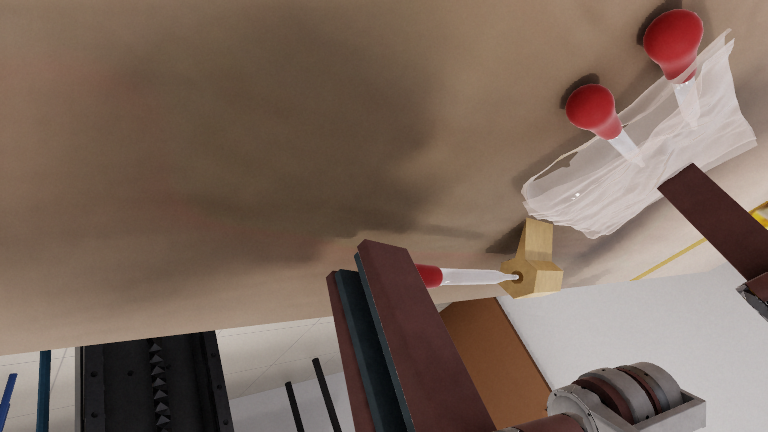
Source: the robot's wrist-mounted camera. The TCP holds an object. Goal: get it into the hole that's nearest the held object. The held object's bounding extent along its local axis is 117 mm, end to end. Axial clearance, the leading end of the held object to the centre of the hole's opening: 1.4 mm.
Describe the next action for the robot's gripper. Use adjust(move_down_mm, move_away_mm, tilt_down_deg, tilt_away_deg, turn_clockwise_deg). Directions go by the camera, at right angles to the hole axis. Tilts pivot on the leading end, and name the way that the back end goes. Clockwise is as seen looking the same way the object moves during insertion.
adjust(0.2, 0.5, 0, 0, 0)
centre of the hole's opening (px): (516, 277)
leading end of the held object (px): (516, 277)
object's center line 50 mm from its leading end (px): (470, 276)
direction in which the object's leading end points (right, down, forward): [0.68, 0.12, 0.72]
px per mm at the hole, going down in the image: 1.8
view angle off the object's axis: 24 degrees
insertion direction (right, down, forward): [0.68, 0.11, 0.72]
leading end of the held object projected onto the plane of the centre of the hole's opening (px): (517, 277)
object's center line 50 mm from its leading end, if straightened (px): (470, 277)
